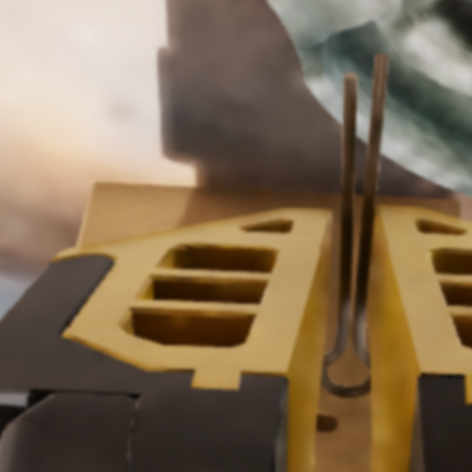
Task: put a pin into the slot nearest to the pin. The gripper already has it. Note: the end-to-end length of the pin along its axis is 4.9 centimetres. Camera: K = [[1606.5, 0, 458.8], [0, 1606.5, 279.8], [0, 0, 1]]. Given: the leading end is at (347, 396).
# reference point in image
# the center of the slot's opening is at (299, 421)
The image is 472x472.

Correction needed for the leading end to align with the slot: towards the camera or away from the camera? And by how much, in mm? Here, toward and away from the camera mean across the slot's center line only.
towards, 0.1 mm
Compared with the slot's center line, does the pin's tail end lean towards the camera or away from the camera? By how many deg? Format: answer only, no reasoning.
away, 2 deg
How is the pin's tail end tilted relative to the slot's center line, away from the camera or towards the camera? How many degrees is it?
away, 2 deg
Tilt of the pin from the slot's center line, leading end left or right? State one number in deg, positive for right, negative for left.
0
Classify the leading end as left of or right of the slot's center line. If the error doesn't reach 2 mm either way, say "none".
right
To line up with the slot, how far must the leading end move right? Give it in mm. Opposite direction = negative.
-5.9
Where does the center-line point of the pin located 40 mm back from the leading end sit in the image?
(361, 125)
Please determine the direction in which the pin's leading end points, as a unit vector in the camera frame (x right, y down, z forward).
[-0.08, 0.79, 0.61]
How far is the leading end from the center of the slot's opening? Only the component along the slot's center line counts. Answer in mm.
4.6 mm
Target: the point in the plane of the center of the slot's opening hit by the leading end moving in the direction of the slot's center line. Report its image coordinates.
(346, 423)
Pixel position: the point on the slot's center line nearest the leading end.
(300, 395)
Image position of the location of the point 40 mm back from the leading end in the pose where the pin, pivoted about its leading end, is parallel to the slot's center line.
(361, 131)
